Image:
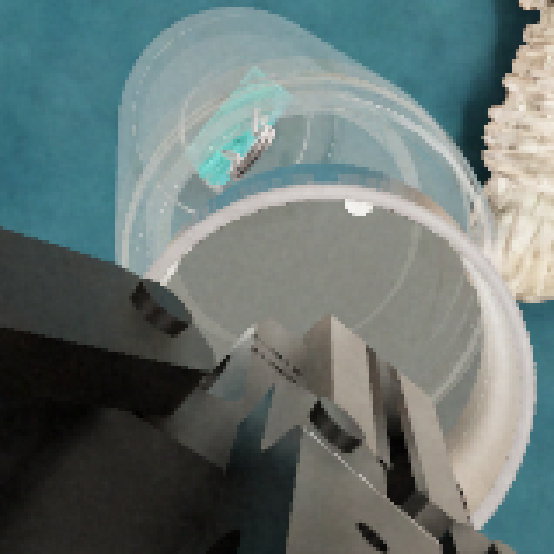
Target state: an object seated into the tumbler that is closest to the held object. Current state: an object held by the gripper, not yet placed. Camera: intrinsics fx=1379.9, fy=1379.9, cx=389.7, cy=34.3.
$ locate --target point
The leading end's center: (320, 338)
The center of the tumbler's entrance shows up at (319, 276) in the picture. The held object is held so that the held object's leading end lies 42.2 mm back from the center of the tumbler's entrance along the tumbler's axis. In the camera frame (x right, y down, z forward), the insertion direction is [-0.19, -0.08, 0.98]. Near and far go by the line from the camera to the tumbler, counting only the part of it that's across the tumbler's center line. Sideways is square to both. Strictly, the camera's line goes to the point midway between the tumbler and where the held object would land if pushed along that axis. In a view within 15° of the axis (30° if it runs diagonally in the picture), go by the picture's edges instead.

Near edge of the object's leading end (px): (241, 180)
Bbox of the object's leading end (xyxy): [141, 162, 497, 509]
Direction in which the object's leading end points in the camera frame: [-0.06, -0.09, 0.99]
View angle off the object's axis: 17.7°
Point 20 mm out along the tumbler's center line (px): (338, 310)
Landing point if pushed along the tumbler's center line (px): (285, 261)
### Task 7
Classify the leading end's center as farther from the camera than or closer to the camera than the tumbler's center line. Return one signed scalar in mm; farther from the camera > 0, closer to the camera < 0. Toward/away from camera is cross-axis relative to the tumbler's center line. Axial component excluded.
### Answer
-5.0
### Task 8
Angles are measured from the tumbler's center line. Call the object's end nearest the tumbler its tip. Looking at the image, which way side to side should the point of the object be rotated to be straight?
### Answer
Left
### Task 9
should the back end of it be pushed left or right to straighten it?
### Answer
right
